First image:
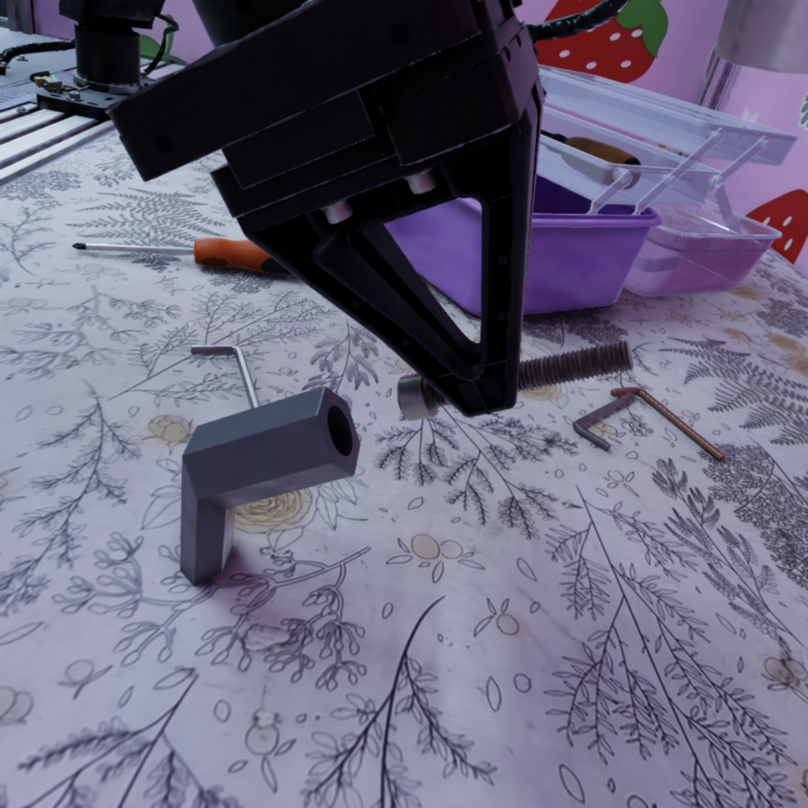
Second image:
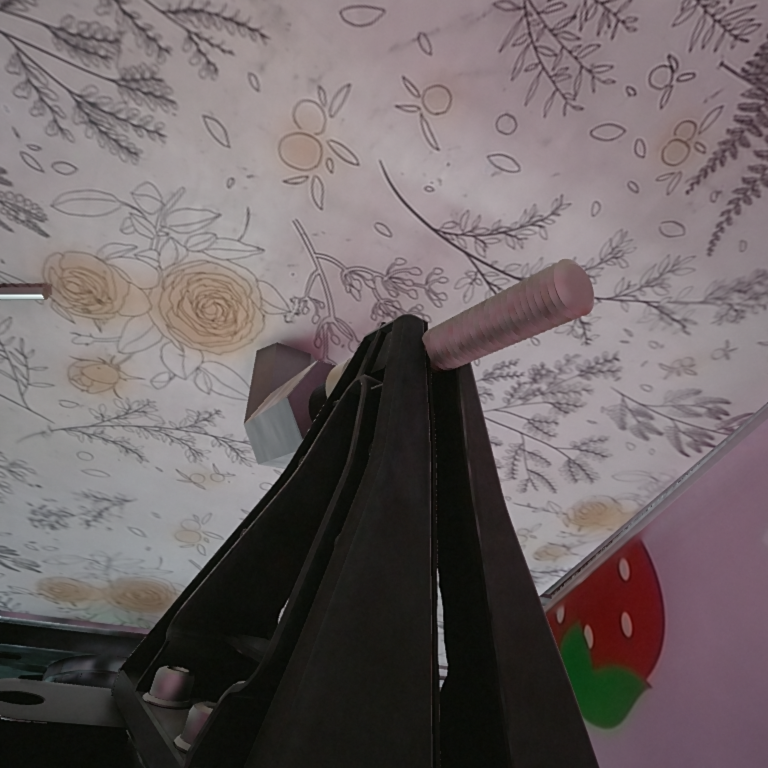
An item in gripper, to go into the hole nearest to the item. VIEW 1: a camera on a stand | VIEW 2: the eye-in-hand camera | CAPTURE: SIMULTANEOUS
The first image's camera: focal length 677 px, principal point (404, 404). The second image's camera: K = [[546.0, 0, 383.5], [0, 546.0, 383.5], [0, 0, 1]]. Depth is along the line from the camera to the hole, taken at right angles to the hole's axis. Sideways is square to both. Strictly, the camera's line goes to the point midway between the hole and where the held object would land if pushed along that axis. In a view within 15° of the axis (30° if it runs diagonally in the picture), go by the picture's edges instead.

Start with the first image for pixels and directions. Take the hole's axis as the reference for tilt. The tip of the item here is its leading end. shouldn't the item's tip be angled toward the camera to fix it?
yes
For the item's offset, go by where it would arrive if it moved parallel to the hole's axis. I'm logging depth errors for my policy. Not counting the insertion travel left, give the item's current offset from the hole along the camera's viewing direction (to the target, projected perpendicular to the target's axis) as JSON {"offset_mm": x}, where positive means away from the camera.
{"offset_mm": 3.7}
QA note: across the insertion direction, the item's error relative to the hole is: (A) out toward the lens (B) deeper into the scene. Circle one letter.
B
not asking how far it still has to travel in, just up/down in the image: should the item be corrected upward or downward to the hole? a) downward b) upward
a
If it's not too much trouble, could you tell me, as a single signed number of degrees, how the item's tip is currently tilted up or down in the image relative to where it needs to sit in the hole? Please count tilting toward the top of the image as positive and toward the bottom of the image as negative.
+5°
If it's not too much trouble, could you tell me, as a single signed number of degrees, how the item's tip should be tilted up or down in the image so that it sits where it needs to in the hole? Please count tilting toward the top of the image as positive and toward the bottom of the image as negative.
-5°
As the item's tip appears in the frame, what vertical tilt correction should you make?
Tip tilted down
